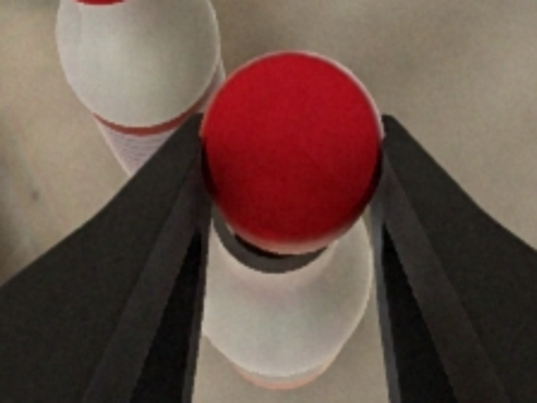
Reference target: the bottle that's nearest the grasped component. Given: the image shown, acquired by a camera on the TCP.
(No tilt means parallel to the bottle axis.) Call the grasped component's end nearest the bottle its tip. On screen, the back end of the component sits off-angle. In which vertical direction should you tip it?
Up
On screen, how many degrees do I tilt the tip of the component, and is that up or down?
6.9°, down
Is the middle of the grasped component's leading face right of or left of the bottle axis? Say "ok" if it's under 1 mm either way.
Right
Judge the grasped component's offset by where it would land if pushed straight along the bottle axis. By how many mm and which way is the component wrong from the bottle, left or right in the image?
2.3 mm right
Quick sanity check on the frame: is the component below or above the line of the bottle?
Above
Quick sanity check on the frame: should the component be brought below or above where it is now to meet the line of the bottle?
Below
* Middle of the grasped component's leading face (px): x=291, y=157
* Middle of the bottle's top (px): x=276, y=198
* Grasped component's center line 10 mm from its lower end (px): x=291, y=145
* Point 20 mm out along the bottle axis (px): x=274, y=163
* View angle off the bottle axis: 13.0°
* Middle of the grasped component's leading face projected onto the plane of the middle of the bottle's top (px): x=290, y=183
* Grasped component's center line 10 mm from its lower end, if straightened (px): x=291, y=136
